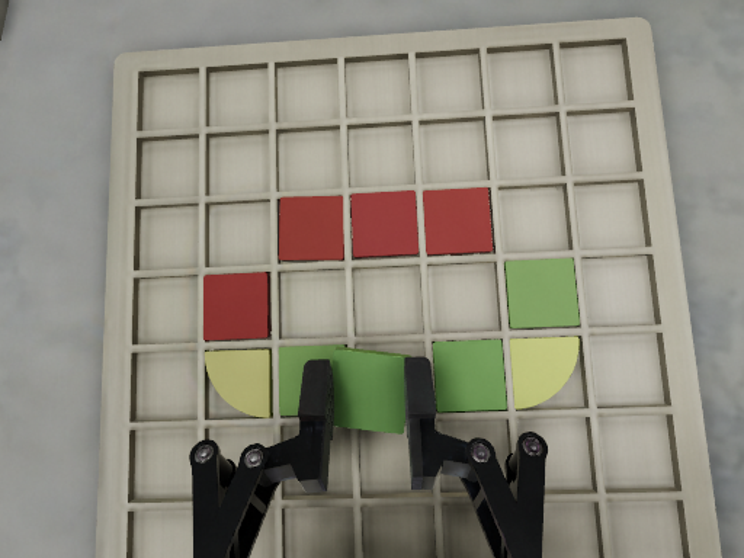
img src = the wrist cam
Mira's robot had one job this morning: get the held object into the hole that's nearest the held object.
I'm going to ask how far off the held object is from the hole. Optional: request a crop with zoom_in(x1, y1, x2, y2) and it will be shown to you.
zoom_in(230, 270, 440, 480)
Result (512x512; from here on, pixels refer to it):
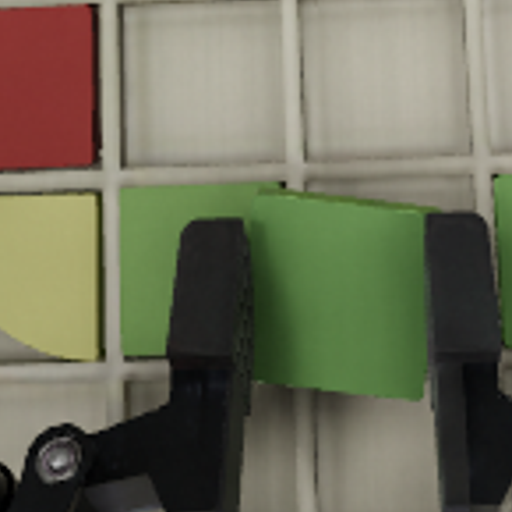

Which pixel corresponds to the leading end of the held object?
x=339, y=288

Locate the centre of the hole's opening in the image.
x=392, y=264

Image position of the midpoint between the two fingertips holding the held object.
x=337, y=265

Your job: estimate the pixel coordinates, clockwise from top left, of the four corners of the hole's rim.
x=303, y=180, x=474, y=173, x=484, y=351, x=309, y=356

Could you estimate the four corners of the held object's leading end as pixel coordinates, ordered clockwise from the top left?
x=256, y=185, x=444, y=207, x=421, y=390, x=237, y=367

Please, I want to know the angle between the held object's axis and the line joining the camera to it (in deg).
20.4

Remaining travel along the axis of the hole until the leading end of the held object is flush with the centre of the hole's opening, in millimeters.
Can't tell exactly from nearly end-on: about 9 to 25 mm. A side view would settle it.

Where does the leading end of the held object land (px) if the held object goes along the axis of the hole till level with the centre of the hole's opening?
x=345, y=269

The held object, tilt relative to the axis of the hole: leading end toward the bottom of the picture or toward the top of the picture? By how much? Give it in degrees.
Can't tell exactly from this view: probably between 39.0 degrees up and 6.0 degrees up. I'd look again from closer, or from another side.

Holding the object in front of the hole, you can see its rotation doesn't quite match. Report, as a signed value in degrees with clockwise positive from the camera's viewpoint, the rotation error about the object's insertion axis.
+9.2 degrees

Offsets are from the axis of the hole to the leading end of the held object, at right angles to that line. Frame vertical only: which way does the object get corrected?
Toward the top

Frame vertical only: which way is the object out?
Toward the bottom

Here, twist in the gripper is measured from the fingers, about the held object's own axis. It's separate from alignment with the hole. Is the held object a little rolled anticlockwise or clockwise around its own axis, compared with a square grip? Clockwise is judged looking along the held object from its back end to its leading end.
Clockwise
